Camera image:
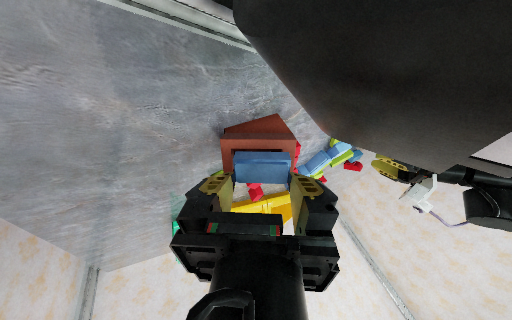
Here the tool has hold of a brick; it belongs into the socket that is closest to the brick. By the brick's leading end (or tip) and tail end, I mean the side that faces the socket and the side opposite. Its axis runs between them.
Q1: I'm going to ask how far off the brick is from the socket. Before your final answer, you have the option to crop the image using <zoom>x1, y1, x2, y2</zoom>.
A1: <zoom>200, 110, 310, 220</zoom>
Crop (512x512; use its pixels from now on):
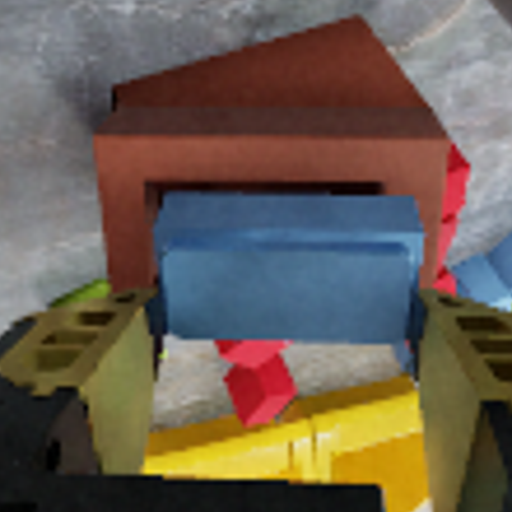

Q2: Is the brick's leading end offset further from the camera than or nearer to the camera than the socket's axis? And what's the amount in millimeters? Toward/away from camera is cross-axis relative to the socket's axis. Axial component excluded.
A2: Further, 0.2 mm

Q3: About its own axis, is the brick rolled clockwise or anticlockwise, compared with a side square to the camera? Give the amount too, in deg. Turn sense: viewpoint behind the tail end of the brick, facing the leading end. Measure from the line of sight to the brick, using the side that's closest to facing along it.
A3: Anticlockwise, 2 deg

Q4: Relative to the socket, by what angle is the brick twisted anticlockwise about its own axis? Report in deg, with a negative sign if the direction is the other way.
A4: 0

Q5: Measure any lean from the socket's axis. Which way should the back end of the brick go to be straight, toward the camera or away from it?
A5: Toward the camera, by 5°.

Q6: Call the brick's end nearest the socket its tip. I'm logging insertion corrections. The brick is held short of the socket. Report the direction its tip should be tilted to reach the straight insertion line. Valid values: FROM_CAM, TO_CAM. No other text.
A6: FROM_CAM
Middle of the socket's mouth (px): (264, 236)
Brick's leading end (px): (288, 246)
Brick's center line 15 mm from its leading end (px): (287, 277)
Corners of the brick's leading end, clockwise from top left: (166, 192), (414, 195), (404, 297), (175, 292)
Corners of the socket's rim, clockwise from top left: (142, 179), (387, 182), (379, 290), (151, 286)
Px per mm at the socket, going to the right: 3.6
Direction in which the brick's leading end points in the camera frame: [0.06, -0.50, 0.87]
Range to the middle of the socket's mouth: 19.5 cm
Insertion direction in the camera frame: [0.05, -0.42, 0.91]

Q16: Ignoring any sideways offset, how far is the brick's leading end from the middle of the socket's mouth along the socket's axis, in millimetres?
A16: Can't tell exactly from this far: about 0 to 12 mm. A closer look would settle it.
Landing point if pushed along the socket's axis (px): (289, 238)
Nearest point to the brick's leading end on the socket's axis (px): (263, 244)
